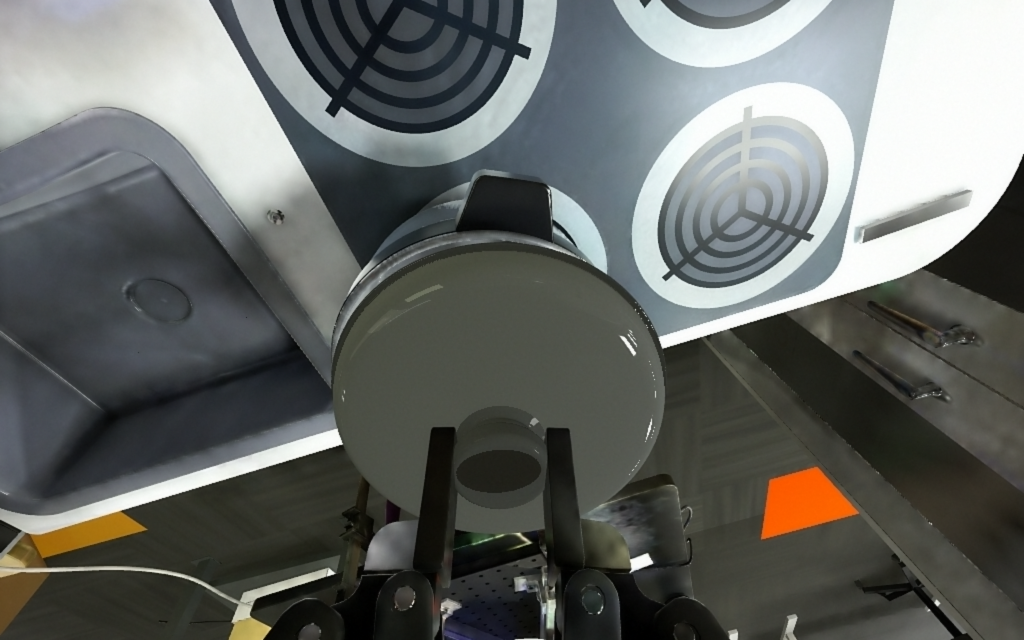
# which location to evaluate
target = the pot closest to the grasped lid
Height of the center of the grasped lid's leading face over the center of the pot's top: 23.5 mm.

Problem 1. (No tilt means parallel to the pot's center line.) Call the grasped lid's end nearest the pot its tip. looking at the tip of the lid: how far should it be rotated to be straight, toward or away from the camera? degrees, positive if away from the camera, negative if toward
-7°
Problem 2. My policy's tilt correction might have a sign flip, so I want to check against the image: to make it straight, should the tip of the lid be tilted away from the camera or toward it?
The tip should be tilted toward the camera.
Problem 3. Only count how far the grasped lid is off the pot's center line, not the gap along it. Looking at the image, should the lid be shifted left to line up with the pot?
Yes
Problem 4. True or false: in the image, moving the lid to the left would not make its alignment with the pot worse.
True
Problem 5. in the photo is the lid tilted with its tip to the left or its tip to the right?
right
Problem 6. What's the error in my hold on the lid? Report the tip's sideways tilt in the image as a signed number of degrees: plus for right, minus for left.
5°
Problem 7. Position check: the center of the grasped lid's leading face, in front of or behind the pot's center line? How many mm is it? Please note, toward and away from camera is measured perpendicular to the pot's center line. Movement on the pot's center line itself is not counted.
in front, 5 mm
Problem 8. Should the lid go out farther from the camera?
Yes
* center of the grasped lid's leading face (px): (500, 401)
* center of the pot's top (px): (485, 372)
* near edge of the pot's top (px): (468, 232)
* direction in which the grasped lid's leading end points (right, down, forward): [-0.02, -0.44, 0.90]
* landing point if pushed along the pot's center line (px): (495, 361)
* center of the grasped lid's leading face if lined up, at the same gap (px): (489, 412)
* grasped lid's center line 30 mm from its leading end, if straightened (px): (509, 470)
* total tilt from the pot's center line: 9°
